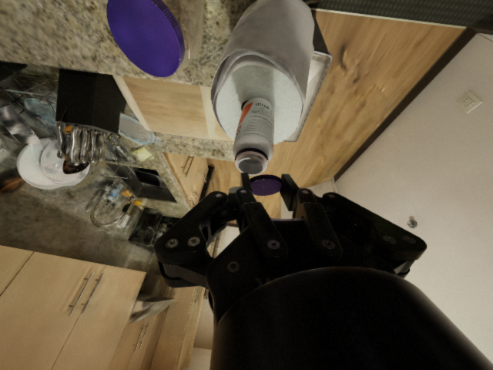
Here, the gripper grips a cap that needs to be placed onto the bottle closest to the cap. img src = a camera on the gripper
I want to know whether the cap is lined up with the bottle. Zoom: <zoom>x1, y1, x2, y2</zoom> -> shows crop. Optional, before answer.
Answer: <zoom>230, 120, 340, 230</zoom>
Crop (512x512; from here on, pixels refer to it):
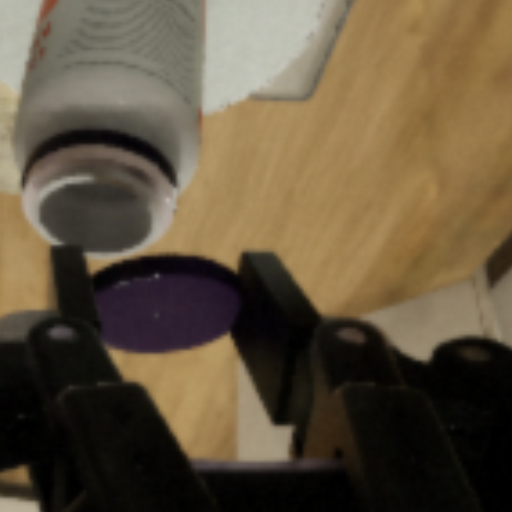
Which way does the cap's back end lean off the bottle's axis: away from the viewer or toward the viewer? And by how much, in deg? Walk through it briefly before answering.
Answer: If it were straight, the cap would be seen about 56° from end-on
It's seen about 61° from end-on
Its back end leans 61 - 56 = 5° away from the viewer, so its leading end points toward the viewer
So: 5° away
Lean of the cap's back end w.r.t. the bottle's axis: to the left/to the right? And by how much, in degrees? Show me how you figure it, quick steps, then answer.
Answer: Leading end at [158, 298]
10 mm back along its center line: [162, 338]
If it were straight, that would be at [155, 337]
The difference has a component of 6.5 px to the right
At about 4.62 px/mm, that's 6.5 / 4.62 = 1.4 mm
Its back end leans asin(1.4 / 10) = 8° that way, so its leading end points to the left
So: 8° right
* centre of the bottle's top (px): [95, 220]
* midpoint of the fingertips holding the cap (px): [159, 284]
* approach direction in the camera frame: [0.12, -0.83, 0.54]
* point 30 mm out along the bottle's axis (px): [80, 325]
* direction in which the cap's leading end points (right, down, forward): [-0.02, -0.88, 0.48]
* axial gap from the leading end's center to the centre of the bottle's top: 22.3 mm
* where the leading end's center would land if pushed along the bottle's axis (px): [164, 221]
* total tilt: 9°
